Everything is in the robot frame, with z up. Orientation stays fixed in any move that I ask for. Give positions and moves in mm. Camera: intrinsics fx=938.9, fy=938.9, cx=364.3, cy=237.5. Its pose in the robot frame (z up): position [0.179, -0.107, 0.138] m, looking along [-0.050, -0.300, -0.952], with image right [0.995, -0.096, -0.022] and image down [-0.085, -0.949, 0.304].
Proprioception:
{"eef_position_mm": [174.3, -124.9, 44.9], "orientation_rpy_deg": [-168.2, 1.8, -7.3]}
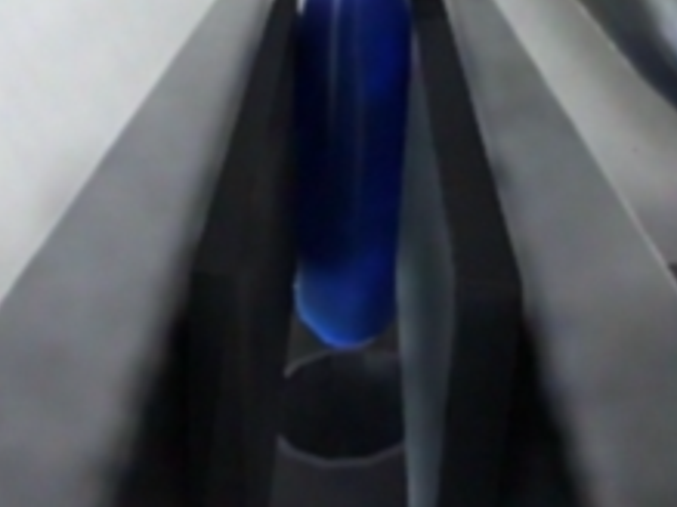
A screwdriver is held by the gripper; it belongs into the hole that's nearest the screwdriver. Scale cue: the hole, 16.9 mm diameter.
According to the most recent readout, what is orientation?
[-168.2, 1.8, -7.3]
